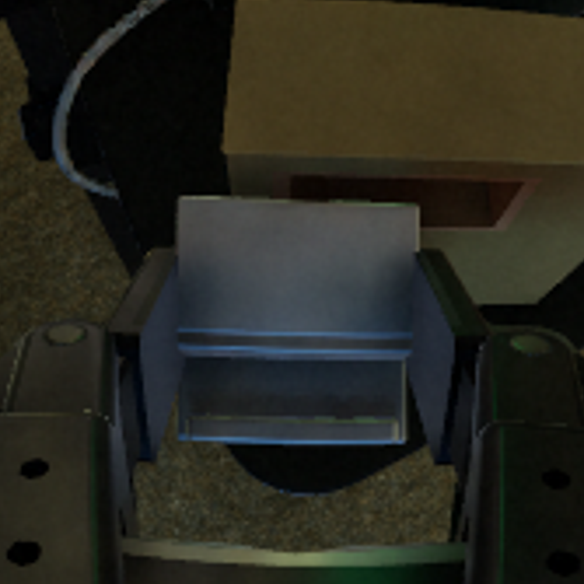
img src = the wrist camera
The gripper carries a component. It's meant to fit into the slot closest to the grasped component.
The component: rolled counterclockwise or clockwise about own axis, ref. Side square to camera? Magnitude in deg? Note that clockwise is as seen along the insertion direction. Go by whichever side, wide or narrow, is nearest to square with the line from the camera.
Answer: clockwise, 2 degrees
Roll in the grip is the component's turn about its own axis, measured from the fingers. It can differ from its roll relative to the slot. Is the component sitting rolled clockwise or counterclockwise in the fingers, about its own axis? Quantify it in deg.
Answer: clockwise, 2 degrees
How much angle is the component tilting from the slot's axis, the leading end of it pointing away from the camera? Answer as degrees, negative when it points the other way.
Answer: -7
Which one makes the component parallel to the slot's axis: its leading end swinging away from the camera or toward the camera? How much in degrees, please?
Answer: away, 7 degrees
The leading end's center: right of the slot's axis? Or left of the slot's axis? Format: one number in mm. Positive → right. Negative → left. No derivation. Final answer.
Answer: -20.0
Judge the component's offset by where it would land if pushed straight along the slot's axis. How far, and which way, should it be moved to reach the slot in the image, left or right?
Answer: 20.0 mm right
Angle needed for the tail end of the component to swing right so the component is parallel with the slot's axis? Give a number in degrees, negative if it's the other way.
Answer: 1
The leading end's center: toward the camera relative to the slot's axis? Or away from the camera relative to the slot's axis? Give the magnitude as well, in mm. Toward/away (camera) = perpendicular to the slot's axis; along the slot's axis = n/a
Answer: toward, 2.4 mm
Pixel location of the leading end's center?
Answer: (297, 215)
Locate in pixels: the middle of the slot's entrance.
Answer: (401, 204)
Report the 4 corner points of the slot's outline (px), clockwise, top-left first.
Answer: (289, 175), (525, 181), (493, 228), (287, 224)
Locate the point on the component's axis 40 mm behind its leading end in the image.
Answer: (293, 431)
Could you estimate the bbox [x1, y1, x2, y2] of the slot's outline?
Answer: [287, 175, 525, 228]
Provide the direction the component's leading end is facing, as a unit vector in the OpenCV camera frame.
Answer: [0.01, -0.93, 0.38]
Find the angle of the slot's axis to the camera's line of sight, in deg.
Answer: 63 degrees
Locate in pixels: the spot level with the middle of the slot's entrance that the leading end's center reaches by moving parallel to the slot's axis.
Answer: (297, 201)
